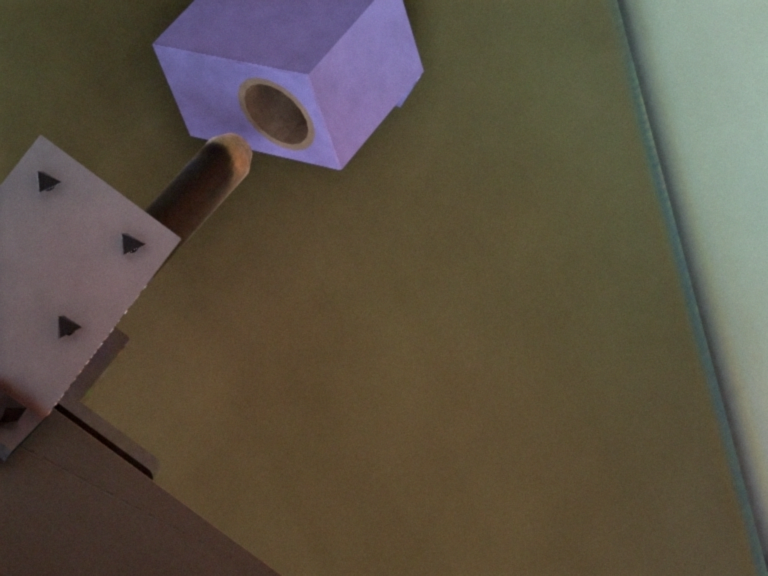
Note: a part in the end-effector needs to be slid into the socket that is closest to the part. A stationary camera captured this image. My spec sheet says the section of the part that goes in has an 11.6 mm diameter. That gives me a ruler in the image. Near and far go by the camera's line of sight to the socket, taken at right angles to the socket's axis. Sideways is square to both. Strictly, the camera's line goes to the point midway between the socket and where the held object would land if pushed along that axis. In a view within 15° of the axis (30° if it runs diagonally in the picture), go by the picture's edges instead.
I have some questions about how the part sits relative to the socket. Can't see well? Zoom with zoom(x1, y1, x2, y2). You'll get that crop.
zoom(160, 40, 380, 260)
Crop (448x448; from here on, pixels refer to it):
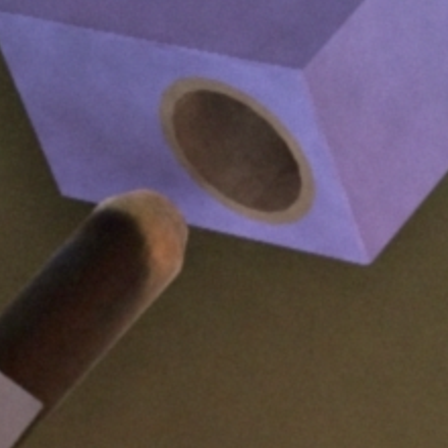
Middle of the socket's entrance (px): [236, 151]
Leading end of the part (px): [160, 215]
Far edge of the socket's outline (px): [208, 183]
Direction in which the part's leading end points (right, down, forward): [0.53, -0.66, 0.53]
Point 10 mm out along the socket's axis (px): [186, 208]
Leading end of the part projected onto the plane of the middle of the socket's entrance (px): [208, 161]
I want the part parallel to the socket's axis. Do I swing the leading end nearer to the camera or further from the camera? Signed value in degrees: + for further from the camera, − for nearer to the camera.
0
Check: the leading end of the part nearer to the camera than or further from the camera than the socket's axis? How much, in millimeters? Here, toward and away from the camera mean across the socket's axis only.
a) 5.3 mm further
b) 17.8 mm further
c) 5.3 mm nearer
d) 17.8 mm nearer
a
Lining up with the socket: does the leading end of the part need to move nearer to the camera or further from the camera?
Nearer
